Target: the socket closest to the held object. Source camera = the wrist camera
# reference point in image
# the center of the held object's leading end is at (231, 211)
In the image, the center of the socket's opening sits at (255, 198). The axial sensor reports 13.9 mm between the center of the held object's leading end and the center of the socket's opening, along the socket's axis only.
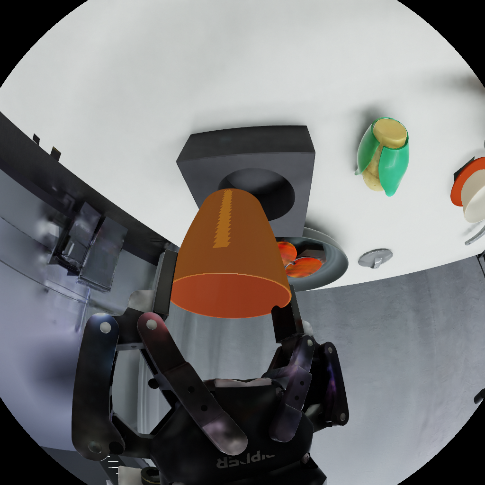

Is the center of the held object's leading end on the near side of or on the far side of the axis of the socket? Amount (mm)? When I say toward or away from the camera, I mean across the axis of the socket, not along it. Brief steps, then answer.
Leading end at (231, 211), socket at (255, 198)
Gap along the axis ≈ 13.9 mm
Pushed straight in, it lands at (233, 199)
Its miss has a component of 3.1 px to the far side
Scale that way ≈ 0.76 px/mm
Offset = 3.1 / 0.76 = 4.1 mm
So: 4.1 mm to the far side

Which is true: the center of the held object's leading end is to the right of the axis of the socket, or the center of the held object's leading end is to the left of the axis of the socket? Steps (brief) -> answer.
Leading end at (231, 211), socket at (255, 198)
Gap along the axis ≈ 13.9 mm
Pushed straight in, it lands at (233, 199)
Its miss has a component of 21.6 px left
Scale that way ≈ 1.14 px/mm
Offset = 21.6 / 1.14 = 18.9 mm
So: Left

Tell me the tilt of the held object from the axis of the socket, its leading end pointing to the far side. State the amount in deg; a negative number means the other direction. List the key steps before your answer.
Leading end at (231, 211)
50 mm back along its center line: (229, 262)
If it were straight, that would be at (223, 266)
The difference has a component of 3.7 px to the near side
At about 0.55 px/mm, that's 3.7 / 0.55 = 6.7 mm
Its back end leans asin(6.7 / 50) = 8° that way, so its leading end points to the far side
So: 8

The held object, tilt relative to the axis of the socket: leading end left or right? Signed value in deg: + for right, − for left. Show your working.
Leading end at (231, 211)
50 mm back along its center line: (229, 262)
If it were straight, that would be at (223, 266)
The difference has a component of 5.9 px right
At about 1.42 px/mm, that's 5.9 / 1.42 = 4.2 mm
Its back end leans asin(4.2 / 50) = 5° that way, so its leading end points left
So: -5
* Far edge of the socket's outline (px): (251, 221)
